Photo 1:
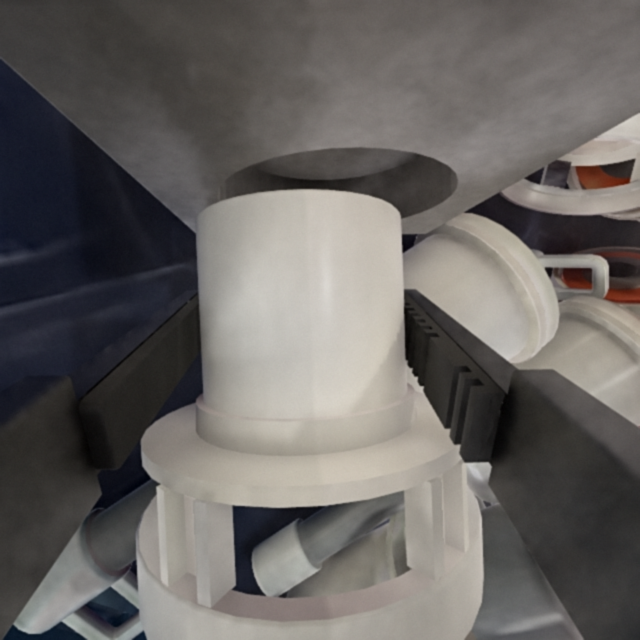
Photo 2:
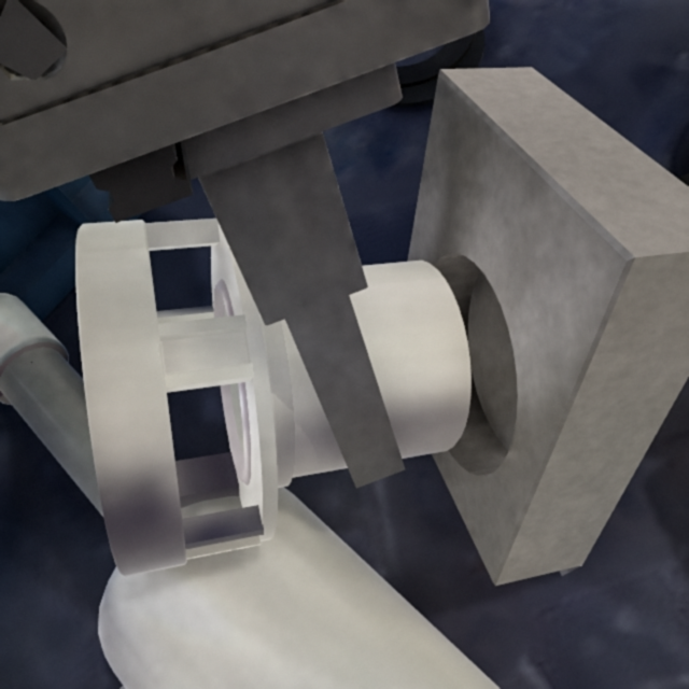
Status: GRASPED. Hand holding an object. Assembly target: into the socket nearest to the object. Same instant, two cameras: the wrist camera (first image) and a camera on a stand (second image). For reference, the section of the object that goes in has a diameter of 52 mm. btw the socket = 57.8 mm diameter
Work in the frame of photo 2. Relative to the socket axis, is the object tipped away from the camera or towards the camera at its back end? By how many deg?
0 deg
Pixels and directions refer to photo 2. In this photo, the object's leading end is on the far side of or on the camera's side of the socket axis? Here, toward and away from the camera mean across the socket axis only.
far side
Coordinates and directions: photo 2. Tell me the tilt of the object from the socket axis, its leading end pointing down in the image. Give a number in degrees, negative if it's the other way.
0
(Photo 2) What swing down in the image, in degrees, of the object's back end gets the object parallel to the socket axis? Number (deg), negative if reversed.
0
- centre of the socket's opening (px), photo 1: (335, 201)
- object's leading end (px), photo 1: (299, 224)
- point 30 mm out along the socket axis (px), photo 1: (340, 319)
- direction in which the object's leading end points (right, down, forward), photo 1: [-0.04, -1.00, -0.02]
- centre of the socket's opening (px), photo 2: (460, 364)
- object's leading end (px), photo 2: (428, 355)
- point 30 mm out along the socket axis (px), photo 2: (350, 380)
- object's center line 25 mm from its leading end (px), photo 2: (340, 367)
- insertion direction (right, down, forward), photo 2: [0.96, -0.12, 0.26]
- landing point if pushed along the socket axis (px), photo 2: (444, 353)
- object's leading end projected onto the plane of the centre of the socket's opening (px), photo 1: (298, 206)
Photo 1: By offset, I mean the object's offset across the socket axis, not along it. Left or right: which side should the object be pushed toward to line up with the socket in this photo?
right
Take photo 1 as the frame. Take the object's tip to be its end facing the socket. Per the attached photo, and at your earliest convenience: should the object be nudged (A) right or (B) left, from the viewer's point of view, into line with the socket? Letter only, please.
A
